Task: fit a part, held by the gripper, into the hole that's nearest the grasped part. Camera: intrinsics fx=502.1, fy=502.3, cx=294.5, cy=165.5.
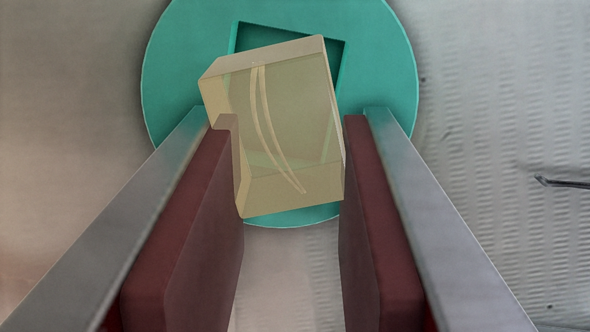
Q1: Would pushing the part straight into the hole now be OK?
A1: Not yet. Swing the part's back end 6 degrees toward the top of the picture, pivoting on its leading end. Turn it 23 degrees clockwise, as seen from its back end. Move the part 1.0 mm to the left. Then guide it straight in.
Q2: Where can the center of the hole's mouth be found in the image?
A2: (278, 102)
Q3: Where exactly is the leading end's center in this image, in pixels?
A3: (284, 110)
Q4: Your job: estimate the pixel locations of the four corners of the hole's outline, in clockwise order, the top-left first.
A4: (232, 19), (350, 42), (321, 177), (213, 157)
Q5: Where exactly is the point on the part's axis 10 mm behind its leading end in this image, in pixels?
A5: (280, 132)
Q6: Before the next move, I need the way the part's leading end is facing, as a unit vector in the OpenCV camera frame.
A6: [0.03, -0.40, 0.91]
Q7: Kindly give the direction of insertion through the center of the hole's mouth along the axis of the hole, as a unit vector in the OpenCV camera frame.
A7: [0.02, -0.31, 0.95]
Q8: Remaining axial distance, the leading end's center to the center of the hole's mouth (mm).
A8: Can't tell exactly from nearly end-on: probably 1 to 12 mm. A look from the side would help.
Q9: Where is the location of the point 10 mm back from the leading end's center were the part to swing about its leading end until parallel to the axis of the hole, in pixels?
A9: (281, 125)
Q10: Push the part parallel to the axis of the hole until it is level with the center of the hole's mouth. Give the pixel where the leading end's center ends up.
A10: (285, 105)
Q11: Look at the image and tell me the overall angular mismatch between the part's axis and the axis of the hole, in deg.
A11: 6
